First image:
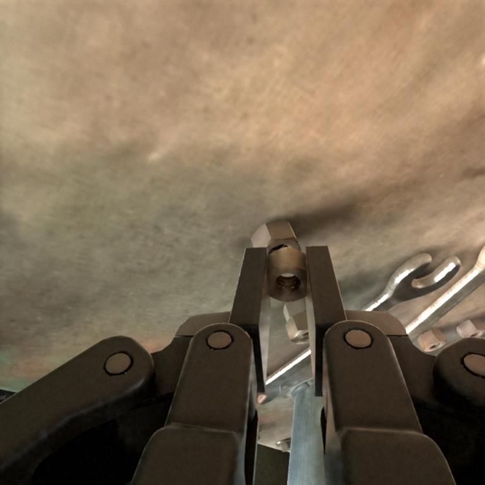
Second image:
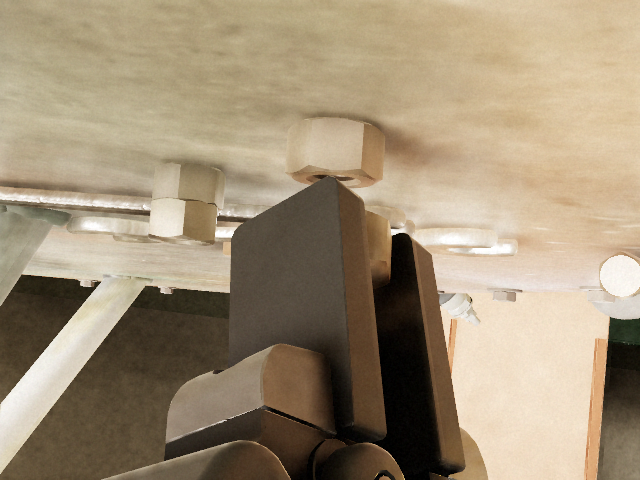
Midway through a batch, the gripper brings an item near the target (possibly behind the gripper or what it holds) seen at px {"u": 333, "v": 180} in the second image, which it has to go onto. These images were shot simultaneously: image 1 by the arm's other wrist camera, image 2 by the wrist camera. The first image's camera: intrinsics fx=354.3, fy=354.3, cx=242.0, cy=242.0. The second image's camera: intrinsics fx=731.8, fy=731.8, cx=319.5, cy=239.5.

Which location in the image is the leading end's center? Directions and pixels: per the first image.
(287, 266)
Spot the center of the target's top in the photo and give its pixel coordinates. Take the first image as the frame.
(279, 253)
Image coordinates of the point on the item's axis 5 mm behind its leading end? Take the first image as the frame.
(287, 276)
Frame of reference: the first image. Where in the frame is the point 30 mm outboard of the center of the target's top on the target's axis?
(311, 332)
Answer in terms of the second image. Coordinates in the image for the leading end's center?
(346, 229)
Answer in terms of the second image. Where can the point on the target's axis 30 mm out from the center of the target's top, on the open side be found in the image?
(320, 363)
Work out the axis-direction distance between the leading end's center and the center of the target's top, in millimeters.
8.2 mm
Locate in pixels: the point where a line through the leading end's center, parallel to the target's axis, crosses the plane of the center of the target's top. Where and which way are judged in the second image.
(349, 178)
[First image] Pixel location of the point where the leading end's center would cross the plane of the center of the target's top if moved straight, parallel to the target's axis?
(279, 247)
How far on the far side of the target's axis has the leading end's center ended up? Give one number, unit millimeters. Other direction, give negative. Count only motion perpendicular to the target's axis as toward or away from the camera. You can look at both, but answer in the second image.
-2.2
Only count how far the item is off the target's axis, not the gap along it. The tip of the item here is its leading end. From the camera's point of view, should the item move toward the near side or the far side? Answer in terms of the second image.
Toward the far side.
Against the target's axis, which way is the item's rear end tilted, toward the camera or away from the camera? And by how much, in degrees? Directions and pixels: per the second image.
Toward, 23°
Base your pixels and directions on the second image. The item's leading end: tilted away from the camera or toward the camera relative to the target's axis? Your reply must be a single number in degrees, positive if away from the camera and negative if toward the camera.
23
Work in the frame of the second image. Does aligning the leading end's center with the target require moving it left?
Yes
